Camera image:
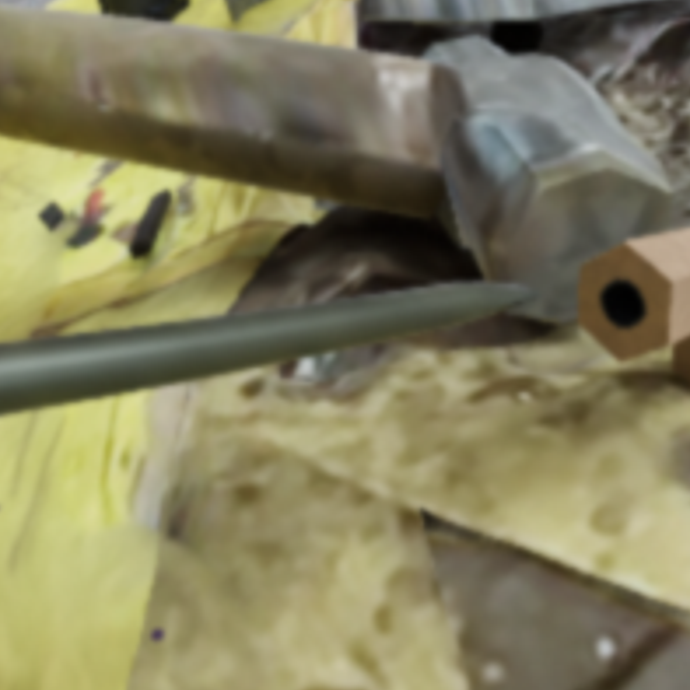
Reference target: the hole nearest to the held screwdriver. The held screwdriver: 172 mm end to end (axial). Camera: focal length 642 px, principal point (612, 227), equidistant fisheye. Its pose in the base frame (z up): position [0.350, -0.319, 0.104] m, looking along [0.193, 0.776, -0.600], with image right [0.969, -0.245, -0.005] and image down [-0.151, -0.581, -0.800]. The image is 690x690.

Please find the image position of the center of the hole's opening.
(622, 304)
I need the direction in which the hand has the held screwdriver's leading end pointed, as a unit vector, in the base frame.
[0.61, 0.60, -0.52]
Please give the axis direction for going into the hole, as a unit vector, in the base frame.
[0.71, 0.56, -0.43]
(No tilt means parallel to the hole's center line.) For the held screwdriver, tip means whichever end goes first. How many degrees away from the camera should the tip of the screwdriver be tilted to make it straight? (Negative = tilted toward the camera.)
-8°
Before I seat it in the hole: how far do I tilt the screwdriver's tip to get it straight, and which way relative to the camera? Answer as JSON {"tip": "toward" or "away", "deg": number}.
{"tip": "toward", "deg": 8}
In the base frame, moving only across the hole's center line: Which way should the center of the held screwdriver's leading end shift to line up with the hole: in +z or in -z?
+z
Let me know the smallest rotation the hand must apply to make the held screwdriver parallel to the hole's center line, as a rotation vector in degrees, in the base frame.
[2, -6, -5]
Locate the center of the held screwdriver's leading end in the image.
(526, 291)
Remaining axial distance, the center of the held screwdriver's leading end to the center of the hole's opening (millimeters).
6.1 mm
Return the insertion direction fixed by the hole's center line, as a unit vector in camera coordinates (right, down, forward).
[0.55, -0.09, 0.83]
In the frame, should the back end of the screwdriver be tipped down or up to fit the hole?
down
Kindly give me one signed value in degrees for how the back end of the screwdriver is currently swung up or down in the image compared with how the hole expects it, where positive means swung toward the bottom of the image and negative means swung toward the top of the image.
-2°
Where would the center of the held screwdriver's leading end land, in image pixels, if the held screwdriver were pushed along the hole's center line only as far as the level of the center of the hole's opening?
(555, 283)
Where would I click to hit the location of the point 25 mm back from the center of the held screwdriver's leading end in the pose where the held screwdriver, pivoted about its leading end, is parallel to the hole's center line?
(372, 329)
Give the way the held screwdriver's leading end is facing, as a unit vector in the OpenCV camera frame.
[0.45, -0.02, 0.89]
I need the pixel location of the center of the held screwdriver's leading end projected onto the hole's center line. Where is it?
(595, 313)
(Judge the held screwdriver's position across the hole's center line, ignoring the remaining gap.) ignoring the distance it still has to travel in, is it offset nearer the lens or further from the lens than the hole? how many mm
further from the lens, 10.0 mm
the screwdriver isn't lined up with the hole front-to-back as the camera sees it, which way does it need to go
forward, toward the camera
